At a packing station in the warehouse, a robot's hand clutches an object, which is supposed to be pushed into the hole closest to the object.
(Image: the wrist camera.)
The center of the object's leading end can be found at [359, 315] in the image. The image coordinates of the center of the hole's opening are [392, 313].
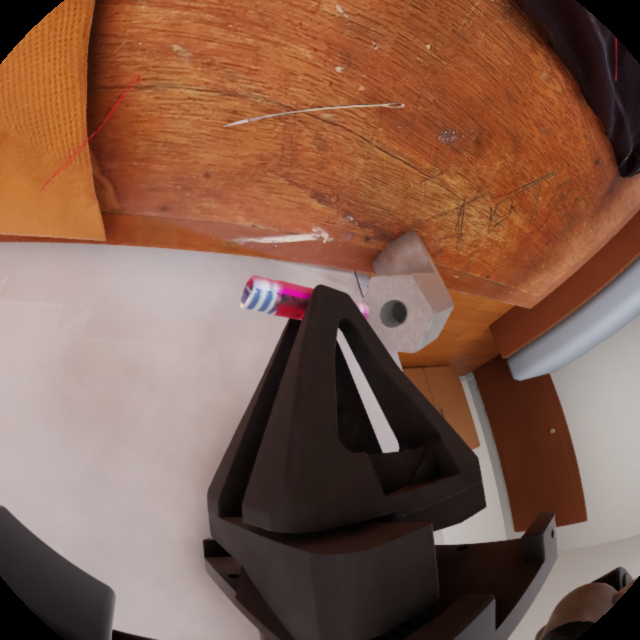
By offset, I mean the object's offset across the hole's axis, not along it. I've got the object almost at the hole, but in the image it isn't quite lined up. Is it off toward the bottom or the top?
top
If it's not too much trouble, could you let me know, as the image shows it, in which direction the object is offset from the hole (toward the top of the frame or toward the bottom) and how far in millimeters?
Toward the top of the frame, 3 mm
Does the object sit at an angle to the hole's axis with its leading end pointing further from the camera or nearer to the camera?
nearer
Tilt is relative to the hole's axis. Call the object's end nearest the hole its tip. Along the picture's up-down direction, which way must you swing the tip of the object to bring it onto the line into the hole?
Upward
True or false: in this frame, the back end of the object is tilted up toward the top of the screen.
True
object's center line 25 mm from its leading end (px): [309, 304]
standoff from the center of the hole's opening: 30 mm
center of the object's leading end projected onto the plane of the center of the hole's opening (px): [391, 307]
